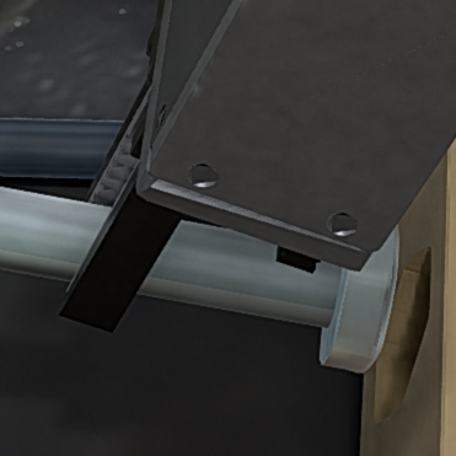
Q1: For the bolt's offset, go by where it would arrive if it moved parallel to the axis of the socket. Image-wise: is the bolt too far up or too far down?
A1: Too far up
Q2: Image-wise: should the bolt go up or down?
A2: Down
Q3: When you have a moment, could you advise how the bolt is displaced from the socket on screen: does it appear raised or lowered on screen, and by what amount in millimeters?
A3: Raised, 7.2 mm
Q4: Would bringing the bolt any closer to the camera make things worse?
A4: No
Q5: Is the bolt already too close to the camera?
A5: No
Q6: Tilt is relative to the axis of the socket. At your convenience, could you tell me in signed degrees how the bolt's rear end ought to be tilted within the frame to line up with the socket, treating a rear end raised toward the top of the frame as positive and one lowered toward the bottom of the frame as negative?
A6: +3.8°
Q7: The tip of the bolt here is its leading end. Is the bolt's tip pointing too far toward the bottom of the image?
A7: No
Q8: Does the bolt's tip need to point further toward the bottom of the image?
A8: Yes
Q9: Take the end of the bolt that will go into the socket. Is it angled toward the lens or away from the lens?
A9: Toward the lens
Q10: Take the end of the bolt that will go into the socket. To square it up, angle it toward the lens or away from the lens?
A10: Away from the lens
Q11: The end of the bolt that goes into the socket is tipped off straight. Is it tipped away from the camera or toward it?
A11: toward
